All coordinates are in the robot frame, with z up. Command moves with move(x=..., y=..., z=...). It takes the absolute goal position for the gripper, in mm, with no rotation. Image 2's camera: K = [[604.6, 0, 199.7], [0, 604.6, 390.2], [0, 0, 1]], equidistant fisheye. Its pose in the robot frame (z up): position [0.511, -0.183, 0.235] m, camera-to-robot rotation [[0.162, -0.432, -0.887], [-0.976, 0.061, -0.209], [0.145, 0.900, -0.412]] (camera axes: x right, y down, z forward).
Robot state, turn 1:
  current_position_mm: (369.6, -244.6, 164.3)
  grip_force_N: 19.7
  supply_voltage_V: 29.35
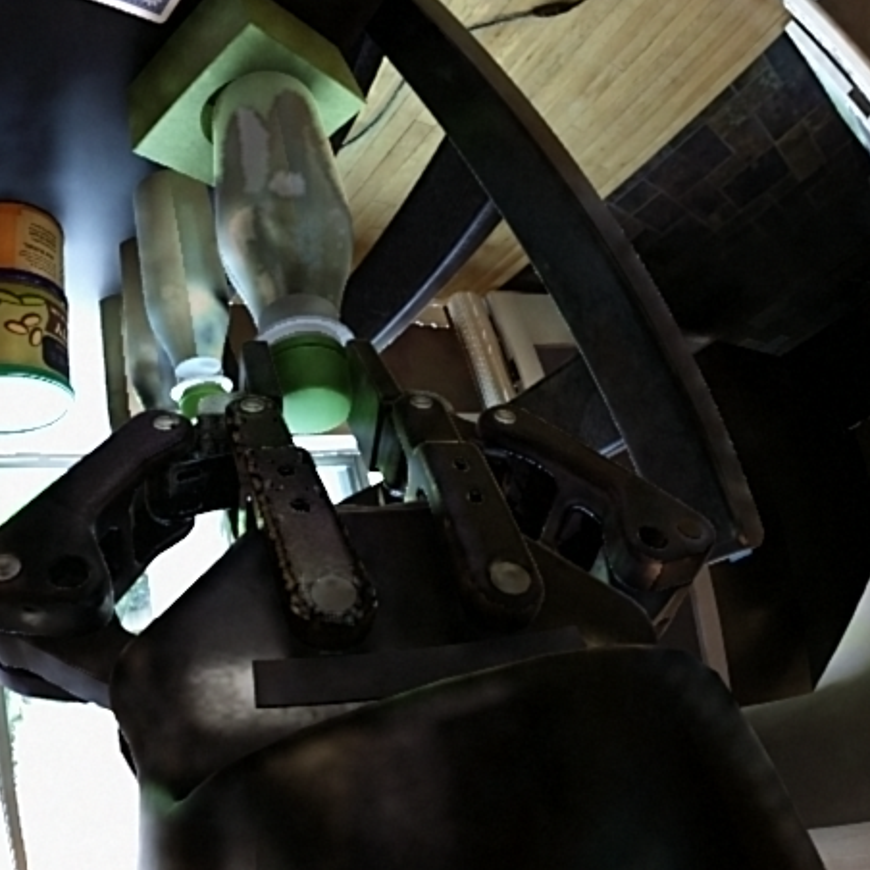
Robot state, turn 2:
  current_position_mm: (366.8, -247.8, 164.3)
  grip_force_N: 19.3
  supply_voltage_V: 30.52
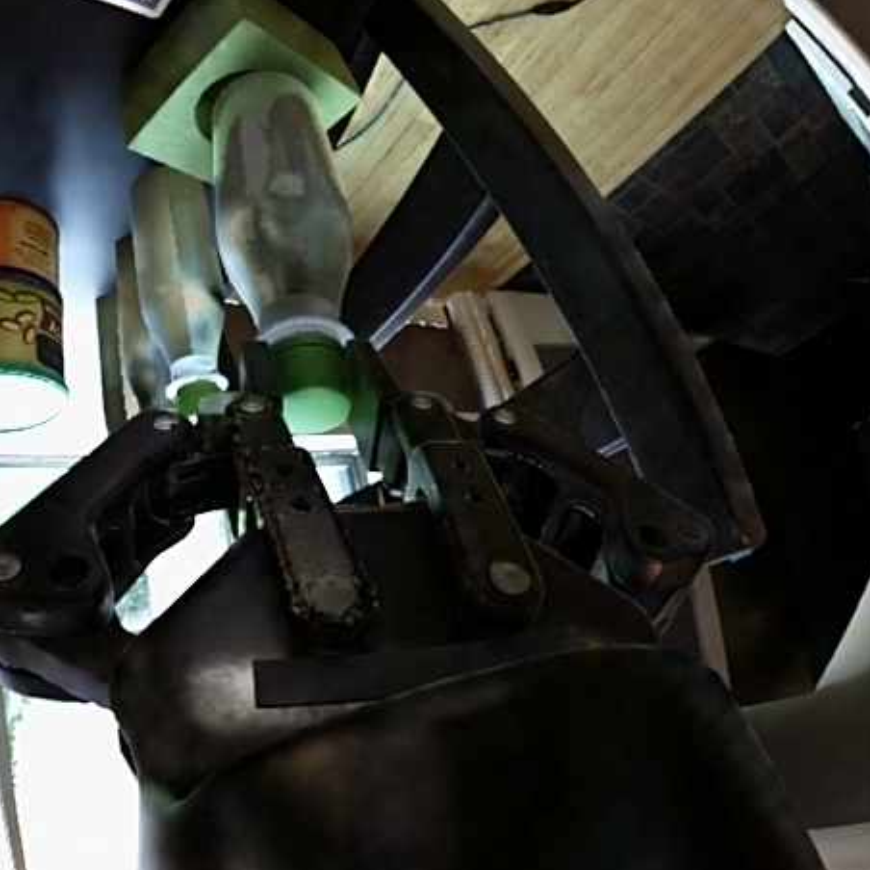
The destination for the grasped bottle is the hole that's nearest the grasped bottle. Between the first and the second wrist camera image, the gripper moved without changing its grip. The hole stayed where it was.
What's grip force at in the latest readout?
19.3 N
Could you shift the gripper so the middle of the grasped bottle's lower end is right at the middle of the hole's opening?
move(x=364.3, y=-240.9, z=156.9)
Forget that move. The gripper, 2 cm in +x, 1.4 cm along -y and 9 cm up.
move(x=386.8, y=-261.8, z=254.3)
